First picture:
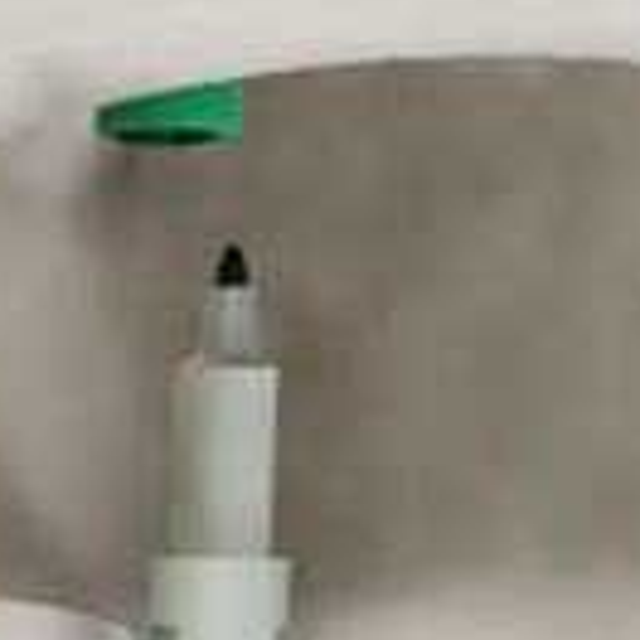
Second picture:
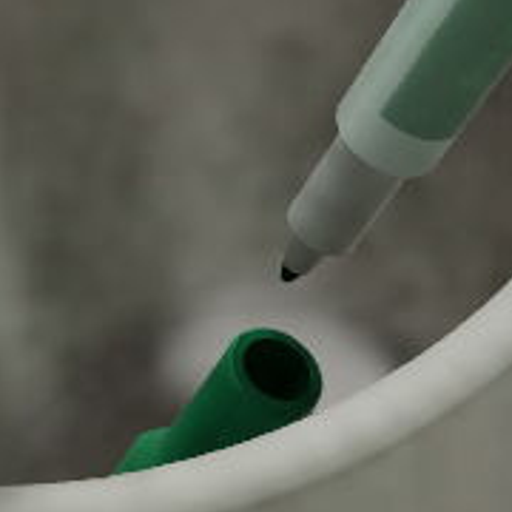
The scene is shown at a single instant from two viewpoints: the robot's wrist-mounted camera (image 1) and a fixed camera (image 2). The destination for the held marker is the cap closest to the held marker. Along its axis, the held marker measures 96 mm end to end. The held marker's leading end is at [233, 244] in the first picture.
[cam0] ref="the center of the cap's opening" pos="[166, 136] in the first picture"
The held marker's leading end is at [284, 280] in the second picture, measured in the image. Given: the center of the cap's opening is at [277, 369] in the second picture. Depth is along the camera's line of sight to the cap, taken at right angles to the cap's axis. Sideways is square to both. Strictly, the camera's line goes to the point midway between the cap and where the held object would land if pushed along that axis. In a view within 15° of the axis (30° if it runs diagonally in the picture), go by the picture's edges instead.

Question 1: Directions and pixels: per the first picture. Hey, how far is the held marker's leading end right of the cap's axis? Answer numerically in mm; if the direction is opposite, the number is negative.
5.1

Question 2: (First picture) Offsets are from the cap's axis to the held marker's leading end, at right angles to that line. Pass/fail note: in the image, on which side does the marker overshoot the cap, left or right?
Right

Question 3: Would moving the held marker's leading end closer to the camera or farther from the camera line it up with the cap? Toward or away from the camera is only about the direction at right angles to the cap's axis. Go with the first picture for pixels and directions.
farther

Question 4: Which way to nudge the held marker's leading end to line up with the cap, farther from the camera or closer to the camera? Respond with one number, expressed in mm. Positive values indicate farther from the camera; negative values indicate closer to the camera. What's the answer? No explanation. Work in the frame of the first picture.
1.7

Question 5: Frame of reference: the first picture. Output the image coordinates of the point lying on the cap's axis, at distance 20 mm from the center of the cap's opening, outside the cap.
[150, 428]

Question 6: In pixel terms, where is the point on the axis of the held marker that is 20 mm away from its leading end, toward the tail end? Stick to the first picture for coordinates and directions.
[220, 534]

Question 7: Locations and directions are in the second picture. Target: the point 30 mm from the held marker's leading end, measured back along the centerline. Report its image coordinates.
[433, 68]

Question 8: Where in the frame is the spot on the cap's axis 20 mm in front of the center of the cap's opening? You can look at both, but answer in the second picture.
[368, 246]

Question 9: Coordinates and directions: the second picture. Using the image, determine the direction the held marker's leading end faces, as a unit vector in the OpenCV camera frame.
[-0.37, 0.65, 0.66]

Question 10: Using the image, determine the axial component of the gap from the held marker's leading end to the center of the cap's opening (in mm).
7.4 mm

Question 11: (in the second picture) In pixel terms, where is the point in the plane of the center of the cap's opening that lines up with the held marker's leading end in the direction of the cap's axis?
[253, 323]

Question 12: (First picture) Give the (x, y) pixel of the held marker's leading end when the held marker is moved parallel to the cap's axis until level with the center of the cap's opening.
[239, 132]
